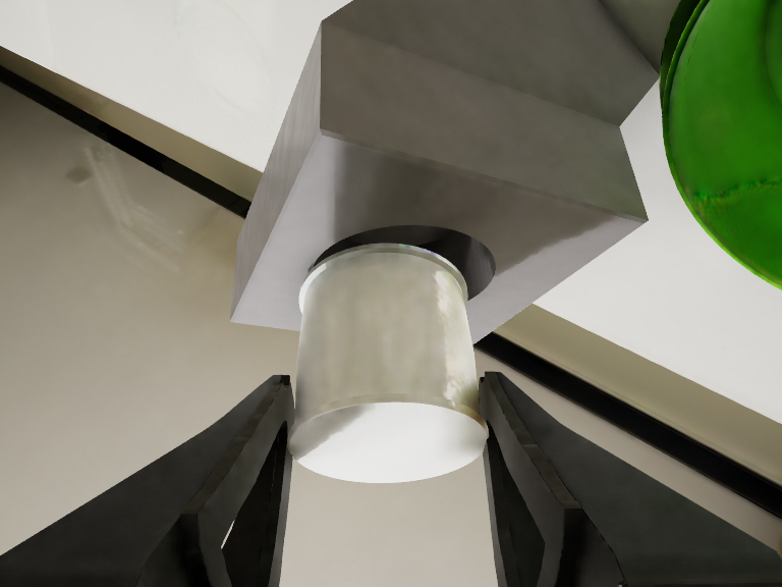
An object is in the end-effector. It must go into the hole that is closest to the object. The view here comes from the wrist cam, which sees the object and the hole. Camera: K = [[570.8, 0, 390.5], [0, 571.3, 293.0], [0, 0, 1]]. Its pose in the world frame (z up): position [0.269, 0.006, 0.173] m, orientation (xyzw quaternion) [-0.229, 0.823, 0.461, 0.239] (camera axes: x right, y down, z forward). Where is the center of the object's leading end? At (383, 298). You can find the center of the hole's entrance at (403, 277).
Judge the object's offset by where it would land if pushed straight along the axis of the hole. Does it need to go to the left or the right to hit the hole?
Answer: right

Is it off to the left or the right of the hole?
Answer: left

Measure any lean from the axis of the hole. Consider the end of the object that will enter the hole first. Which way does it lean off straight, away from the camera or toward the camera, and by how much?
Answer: Away from the camera, 10°

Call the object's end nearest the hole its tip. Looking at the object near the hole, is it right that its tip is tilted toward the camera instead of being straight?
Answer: No

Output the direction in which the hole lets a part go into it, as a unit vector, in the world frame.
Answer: [0.65, 0.00, -0.76]

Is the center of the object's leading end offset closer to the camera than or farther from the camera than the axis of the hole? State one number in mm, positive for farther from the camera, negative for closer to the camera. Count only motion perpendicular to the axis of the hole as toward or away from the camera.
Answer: +4.0

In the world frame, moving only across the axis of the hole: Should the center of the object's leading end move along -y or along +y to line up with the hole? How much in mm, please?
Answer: 5.1 mm -y

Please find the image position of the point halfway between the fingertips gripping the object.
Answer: (386, 390)

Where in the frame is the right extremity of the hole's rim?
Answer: (495, 272)

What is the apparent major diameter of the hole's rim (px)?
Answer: 185

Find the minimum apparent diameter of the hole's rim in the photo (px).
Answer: 91

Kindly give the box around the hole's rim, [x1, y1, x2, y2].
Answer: [310, 225, 495, 317]

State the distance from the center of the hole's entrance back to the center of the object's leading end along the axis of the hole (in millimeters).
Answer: 4.4

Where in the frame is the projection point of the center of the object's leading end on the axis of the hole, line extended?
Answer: (404, 291)

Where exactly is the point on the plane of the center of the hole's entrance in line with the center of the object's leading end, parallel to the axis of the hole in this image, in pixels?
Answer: (383, 285)

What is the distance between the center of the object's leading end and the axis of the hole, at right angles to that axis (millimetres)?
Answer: 7.3
